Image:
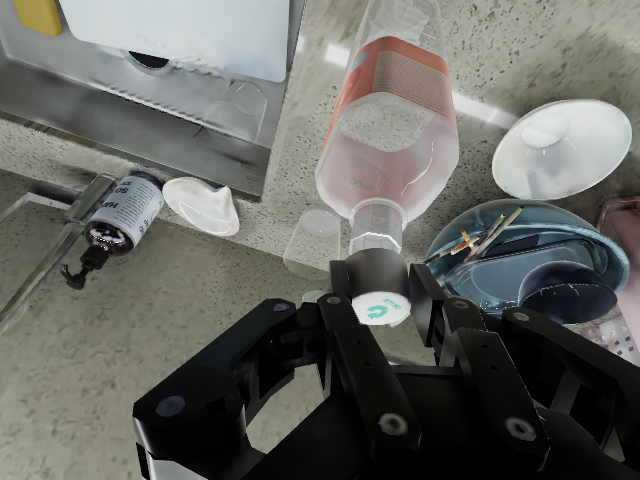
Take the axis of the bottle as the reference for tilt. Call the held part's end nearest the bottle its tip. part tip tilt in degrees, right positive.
-9
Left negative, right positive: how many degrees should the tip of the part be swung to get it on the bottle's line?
9°
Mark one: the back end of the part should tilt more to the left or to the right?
left
